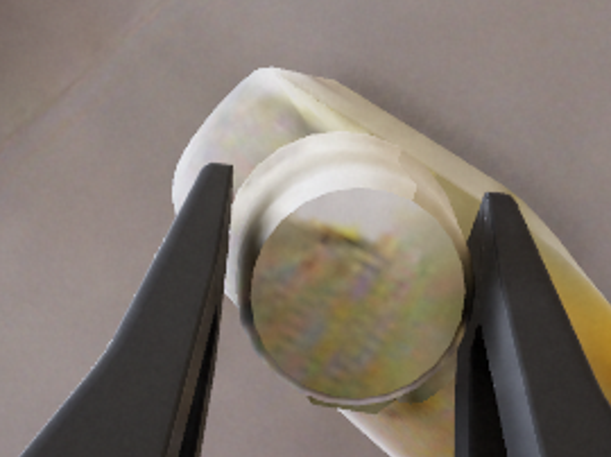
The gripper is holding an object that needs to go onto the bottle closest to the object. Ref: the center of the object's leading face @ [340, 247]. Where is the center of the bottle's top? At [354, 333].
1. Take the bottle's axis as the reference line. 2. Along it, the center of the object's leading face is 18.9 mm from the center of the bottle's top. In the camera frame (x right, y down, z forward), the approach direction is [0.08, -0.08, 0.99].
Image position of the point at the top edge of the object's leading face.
[340, 131]
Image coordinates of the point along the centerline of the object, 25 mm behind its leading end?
[357, 291]
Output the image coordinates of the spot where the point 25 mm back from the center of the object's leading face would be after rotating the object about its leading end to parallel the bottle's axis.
[317, 275]
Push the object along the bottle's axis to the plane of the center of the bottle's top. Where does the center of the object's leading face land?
[353, 231]
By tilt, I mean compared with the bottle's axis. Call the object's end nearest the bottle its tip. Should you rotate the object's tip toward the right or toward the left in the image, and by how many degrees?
Toward the right, 10°
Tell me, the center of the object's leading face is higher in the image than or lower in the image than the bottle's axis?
Higher
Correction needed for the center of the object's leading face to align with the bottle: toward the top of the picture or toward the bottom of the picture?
Down
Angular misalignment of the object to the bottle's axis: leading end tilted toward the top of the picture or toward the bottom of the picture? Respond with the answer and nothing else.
Up
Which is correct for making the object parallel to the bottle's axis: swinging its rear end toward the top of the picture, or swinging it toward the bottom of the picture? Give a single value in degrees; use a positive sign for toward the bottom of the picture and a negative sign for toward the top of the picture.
-4
